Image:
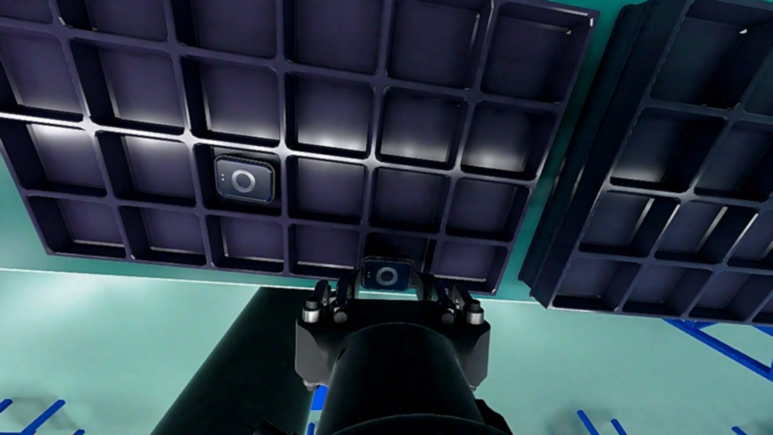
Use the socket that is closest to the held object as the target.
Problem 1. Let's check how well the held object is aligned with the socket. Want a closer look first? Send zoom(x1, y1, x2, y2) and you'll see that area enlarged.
zoom(330, 150, 510, 330)
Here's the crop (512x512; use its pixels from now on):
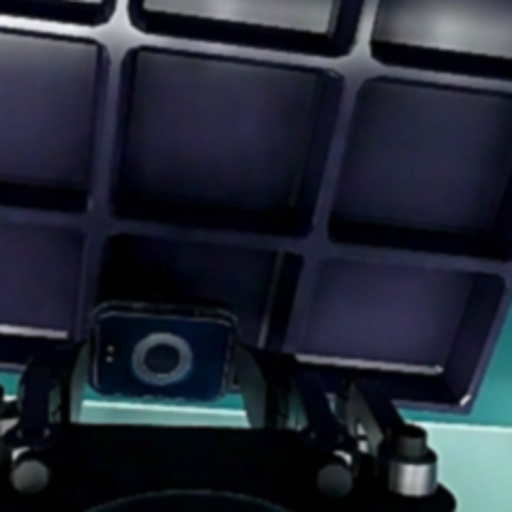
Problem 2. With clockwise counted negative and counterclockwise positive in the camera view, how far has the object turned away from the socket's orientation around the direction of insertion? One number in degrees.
+2°
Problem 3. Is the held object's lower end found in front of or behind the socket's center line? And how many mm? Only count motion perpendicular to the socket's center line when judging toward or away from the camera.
9.0 mm behind
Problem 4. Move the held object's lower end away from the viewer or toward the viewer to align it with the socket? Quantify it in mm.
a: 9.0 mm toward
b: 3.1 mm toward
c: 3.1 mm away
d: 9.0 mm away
a
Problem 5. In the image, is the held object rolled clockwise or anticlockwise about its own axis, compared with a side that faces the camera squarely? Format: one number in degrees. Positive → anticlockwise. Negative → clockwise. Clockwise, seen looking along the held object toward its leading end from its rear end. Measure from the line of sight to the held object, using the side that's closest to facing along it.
-8
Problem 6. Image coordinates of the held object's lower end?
(161, 340)
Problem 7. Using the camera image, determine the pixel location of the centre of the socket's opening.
(194, 315)
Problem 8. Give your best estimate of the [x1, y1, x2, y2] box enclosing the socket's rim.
[88, 230, 307, 391]
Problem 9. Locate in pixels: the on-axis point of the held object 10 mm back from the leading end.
(162, 358)
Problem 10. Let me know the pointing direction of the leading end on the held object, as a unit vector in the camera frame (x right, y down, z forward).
[-0.02, -0.37, 0.93]
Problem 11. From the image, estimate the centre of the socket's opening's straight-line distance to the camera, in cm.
23.3 cm
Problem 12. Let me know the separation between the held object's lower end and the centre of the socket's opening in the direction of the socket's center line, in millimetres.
0.2
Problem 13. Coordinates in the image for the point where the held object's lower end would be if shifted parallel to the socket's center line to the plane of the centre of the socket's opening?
(161, 340)
